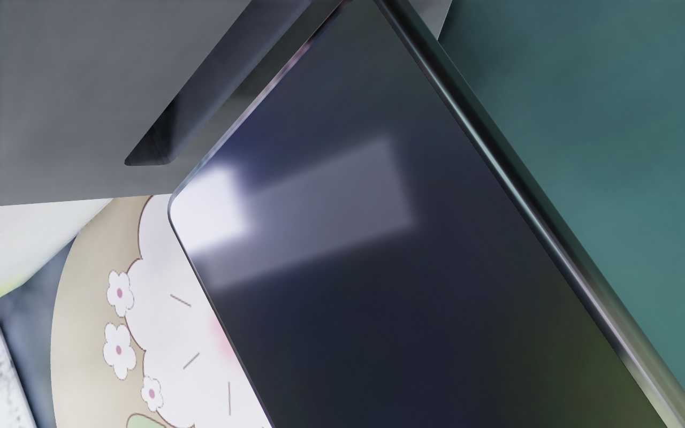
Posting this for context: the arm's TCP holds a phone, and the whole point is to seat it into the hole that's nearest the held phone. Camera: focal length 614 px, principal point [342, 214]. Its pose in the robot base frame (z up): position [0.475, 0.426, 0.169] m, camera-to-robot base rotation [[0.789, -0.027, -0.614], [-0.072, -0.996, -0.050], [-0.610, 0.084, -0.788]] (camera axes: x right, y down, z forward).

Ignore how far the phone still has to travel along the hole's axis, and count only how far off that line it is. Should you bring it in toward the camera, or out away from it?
Out away from it
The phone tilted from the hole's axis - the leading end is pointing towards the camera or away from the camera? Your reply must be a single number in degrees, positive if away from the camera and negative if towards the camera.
0
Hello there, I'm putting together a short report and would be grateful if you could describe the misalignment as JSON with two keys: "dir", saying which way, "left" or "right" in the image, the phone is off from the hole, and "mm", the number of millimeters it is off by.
{"dir": "right", "mm": 2.5}
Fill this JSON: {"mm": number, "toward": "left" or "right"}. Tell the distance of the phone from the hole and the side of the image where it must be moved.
{"mm": 2.5, "toward": "left"}
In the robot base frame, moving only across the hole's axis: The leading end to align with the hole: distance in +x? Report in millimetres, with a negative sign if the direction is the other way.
-3.7
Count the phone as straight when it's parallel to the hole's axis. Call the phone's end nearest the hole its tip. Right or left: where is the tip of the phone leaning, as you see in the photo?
left
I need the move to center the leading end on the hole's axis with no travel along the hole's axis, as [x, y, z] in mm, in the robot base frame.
[-3.7, -2.1, -1.5]
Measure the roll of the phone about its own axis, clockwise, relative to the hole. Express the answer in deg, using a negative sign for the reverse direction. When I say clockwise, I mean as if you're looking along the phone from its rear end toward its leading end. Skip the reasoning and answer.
2
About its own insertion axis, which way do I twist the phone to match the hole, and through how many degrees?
Counterclockwise, through 2 degrees.
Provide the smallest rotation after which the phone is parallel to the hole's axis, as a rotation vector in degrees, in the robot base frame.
[-1, -1, -2]
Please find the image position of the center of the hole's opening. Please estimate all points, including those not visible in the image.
[228, 66]
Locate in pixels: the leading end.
[262, 105]
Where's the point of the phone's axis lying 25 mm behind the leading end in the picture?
[322, 208]
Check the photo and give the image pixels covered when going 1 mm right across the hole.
4.7
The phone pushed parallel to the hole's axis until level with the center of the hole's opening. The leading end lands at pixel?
[234, 52]
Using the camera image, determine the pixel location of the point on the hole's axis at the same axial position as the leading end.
[255, 118]
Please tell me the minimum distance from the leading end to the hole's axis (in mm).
4.5 mm
